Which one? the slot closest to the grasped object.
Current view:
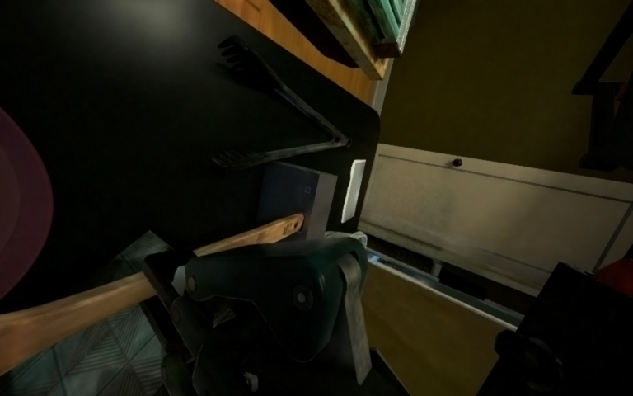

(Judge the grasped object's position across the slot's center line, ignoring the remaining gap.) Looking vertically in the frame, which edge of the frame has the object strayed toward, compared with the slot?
The top edge
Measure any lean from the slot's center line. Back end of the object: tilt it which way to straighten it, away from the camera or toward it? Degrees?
Away from the camera, 11°
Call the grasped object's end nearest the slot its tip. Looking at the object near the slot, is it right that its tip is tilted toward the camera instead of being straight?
No
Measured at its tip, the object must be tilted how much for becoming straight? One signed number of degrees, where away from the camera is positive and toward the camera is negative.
-11°
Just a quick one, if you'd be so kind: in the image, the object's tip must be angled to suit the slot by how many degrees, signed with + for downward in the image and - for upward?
+5°
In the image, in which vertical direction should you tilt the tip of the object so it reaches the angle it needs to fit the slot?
Down
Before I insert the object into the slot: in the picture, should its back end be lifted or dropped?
Lifted
